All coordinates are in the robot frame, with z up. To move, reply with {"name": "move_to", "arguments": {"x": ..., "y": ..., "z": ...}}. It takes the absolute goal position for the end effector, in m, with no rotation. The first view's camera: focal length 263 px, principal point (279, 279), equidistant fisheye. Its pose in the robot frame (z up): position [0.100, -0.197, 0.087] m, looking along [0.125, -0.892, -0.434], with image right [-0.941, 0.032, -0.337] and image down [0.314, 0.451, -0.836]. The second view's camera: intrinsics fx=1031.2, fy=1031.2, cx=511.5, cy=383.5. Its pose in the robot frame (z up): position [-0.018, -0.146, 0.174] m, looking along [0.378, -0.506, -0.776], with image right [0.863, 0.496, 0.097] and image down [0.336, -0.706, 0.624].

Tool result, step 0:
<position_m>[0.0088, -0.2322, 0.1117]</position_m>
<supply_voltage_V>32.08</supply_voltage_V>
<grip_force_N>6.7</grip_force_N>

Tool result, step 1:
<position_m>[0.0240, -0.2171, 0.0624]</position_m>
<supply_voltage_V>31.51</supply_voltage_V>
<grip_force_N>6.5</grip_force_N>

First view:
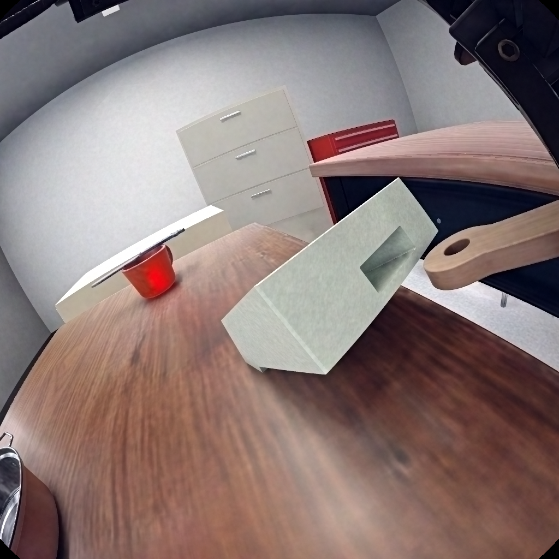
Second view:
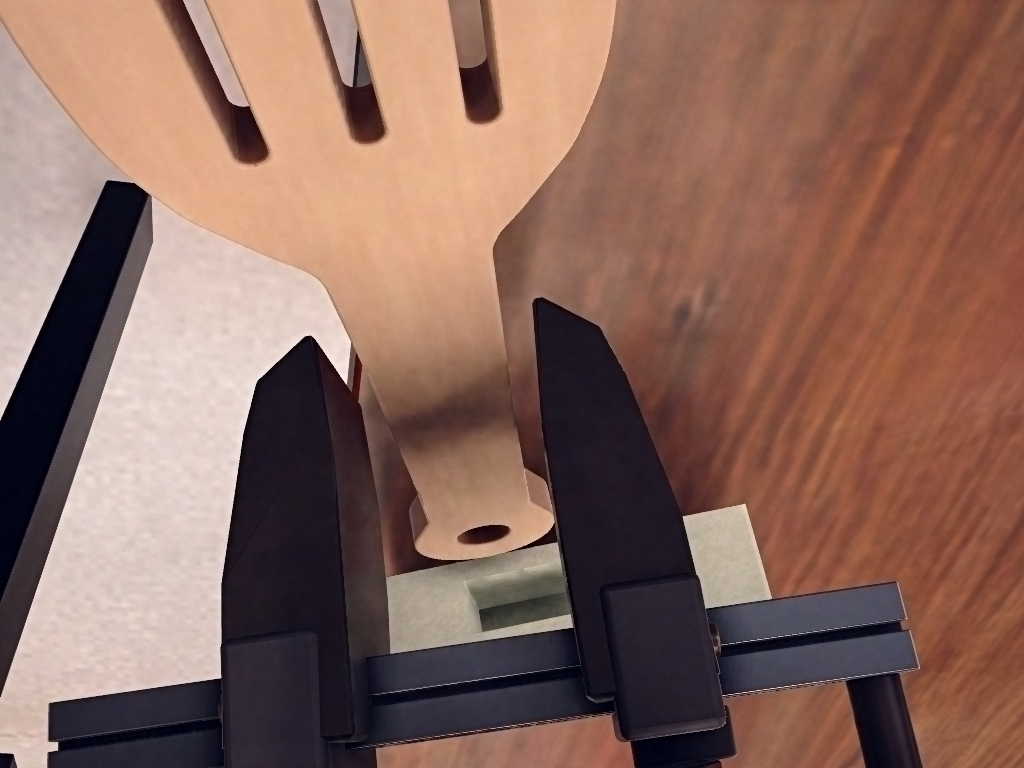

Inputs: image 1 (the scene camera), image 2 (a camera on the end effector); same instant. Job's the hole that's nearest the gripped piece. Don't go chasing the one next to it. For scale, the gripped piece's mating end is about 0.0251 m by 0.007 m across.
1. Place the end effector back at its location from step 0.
{"name": "move_to", "arguments": {"x": 0.0088, "y": -0.2322, "z": 0.1117}}

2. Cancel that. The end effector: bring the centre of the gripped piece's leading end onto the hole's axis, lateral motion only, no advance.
{"name": "move_to", "arguments": {"x": 0.0337, "y": -0.2166, "z": 0.0714}}
